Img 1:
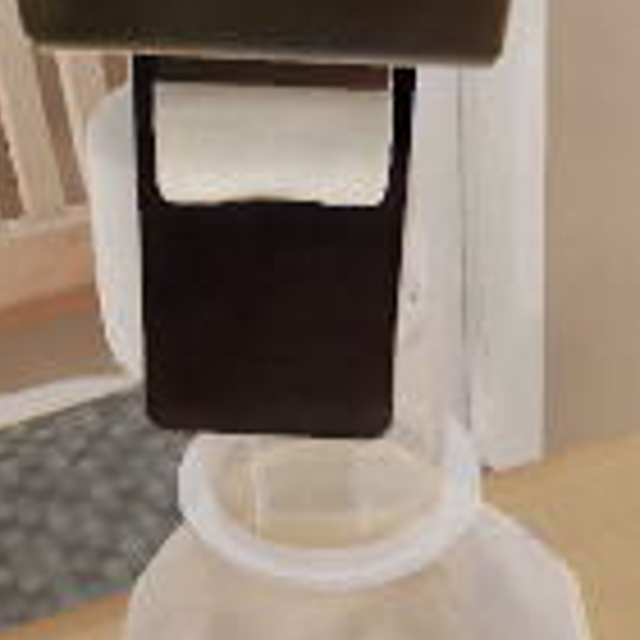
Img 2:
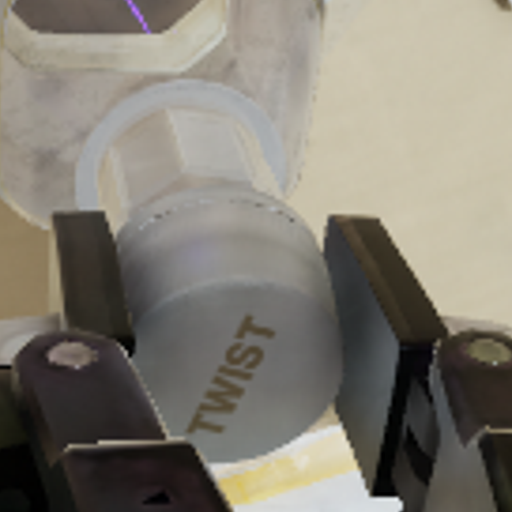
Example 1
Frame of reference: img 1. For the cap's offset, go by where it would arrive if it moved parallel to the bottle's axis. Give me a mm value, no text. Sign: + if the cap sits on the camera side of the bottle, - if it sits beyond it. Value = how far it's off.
1.1

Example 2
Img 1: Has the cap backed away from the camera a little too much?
No

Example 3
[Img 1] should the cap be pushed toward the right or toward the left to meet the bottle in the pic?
toward the right
